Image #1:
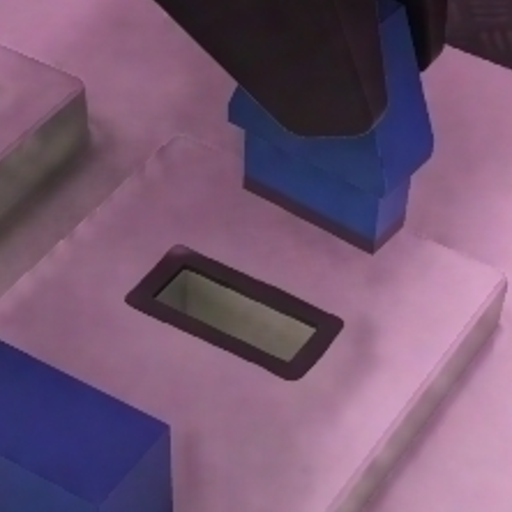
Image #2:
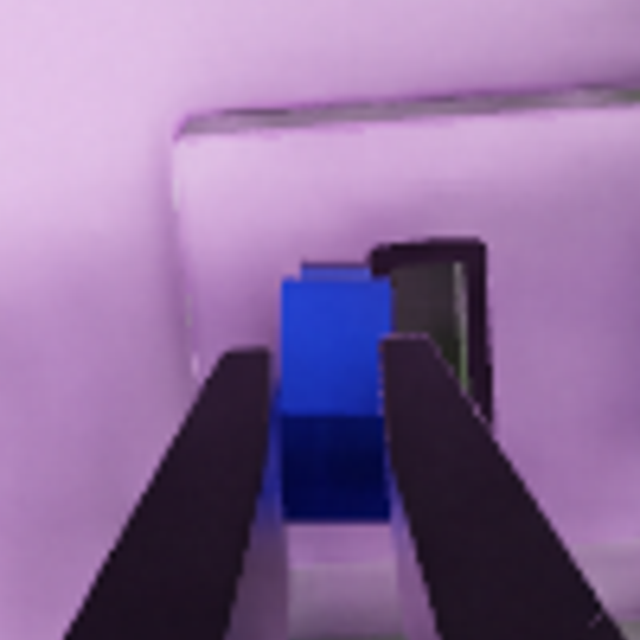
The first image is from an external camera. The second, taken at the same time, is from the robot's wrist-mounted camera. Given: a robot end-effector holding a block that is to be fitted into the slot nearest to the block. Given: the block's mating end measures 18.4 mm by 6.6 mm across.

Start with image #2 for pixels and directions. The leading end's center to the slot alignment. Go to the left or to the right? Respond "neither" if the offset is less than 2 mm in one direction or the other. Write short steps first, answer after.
Leading end at (333, 351), slot at (432, 352)
Gap along the axis ≈ 11.5 mm
Pushed straight in, it lands at (333, 312)
Its miss has a component of 94.6 px to the left
Scale that way ≈ 9.63 px/mm
Offset = 94.6 / 9.63 = 9.8 mm
Answer: right
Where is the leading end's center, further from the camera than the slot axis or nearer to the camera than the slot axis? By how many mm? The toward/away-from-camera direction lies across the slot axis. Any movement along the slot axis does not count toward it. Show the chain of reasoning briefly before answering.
Image #2: leading end at (333, 351), slot at (432, 352)
Image #1: leading end at (322, 206), slot at (235, 311)
Let g be the gap along the axis, d the offset away from image #2's camera, and s the offset to the right in image #2
s ≈ -9.8 mm
In image #2 it looks -1.9 mm out along the axis: 0.36 g + 0.93 d + 0.08 s = -1.9
In image #1 it looks 12.3 mm out along the axis: 0.72 g + 0.34 d - 0.61 s = 12.3
Solving: g = 11.4 mm, d = -5.6 mm
Answer: nearer, 5.6 mm
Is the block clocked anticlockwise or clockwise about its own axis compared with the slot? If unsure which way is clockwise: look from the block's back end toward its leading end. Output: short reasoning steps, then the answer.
Across its leading end, its midline runs from (299, 351) to (367, 352)
Matched to the slot, that would run from (299, 354) to (367, 349)
So it's rolled about 5° clockwise
Answer: clockwise
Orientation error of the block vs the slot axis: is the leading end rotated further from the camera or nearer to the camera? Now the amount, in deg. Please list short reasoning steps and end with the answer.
If it were straight, the block would be seen about 21° from end-on
It's seen about 21° from end-on
Its back end leans 21 - 21 = 0°
Answer: 0°
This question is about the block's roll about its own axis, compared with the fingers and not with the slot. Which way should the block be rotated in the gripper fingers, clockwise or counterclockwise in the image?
Counterclockwise
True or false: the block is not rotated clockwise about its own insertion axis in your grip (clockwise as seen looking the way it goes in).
False
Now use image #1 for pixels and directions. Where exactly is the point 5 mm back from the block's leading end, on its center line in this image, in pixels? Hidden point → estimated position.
(325, 171)
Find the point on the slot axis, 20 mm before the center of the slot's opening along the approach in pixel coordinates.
(239, 177)
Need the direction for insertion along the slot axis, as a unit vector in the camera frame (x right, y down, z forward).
[-0.05, 0.60, 0.80]
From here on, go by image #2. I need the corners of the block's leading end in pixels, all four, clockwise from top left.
(299, 259), (369, 260), (365, 439), (299, 438)
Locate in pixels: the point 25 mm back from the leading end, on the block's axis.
(335, 464)
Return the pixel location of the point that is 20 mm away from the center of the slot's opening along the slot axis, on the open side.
(447, 430)
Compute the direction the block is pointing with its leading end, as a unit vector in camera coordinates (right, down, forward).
[-0.02, -0.35, 0.94]
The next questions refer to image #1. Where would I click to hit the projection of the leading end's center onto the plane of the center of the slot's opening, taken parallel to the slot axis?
(315, 280)
